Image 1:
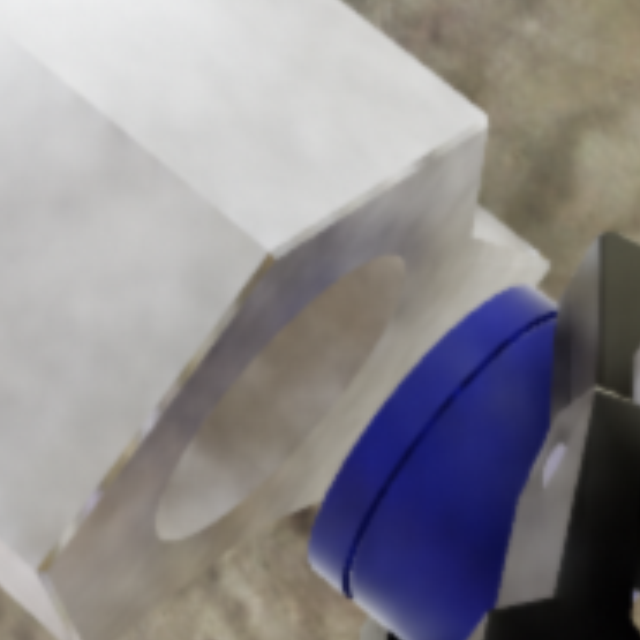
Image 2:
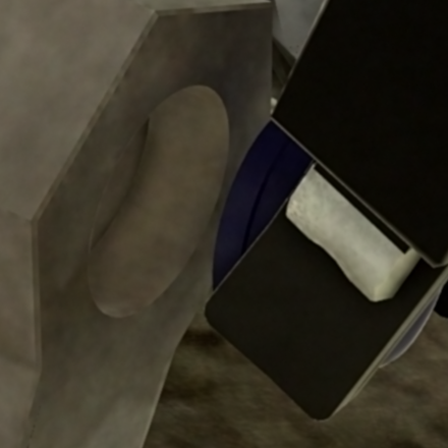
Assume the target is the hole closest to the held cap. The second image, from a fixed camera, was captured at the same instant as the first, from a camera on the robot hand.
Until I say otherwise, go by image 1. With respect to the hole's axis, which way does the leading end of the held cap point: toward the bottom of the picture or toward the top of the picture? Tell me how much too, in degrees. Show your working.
Leading end at (429,429)
10 mm back along its center line: (515,498)
If it were straight, that would be at (514,501)
The difference has a component of 3.1 px toward the top of the picture
At about 11.49 px/mm, that's 3.1 / 11.49 = 0.3 mm
Its rear end leans asin(0.3 / 10) = 2° that way, so its leading end points toward the bottom of the picture
=> 2° down

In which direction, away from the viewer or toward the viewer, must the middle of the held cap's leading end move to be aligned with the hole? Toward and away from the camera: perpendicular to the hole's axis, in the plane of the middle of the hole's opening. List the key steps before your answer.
Image 1: leading end at (429,429), hole at (285,398)
Image 2: leading end at (270,215), hole at (159,201)
Let g be the gap along the axis, d the offset away from image 1's camera, and s the offset downward in image 1
s ≈ -6.2 mm
In image 1 it looks 11.5 mm out along the axis: 0.97 g + 0.25 d = 11.5
In image 2 it looks -4.3 mm across the axis (down is positive): 1.0 d + 0.02 s = -4.3
Solving: g = 12.9 mm, d = -4.2 mm
=> away

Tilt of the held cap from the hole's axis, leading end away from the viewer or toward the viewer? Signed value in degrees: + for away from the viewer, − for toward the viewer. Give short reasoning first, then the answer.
If it were straight, the held cap would be seen about 79° from end-on
It's seen about 74° from end-on
Its rear end leans 79 - 74 = 5° toward the viewer, so its leading end points away from the viewer
=> +5

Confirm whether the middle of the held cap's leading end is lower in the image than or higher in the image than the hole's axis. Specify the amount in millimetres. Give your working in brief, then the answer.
Leading end at (429,429), hole at (285,398)
Gap along the axis ≈ 13.0 mm
Pushed straight in, it lands at (320,339)
Its miss has a component of 68.3 px toward the top of the picture
Scale that way ≈ 11.05 px/mm
Offset = 68.3 / 11.05 = 6.2 mm
=> 6.2 mm higher
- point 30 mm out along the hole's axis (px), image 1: (534,611)
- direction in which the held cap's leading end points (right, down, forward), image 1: [-0.77, -0.56, 0.30]
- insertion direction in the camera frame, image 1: [-0.76, -0.61, 0.23]
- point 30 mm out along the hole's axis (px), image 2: (348,285)
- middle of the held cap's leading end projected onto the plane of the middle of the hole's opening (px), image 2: (190,180)
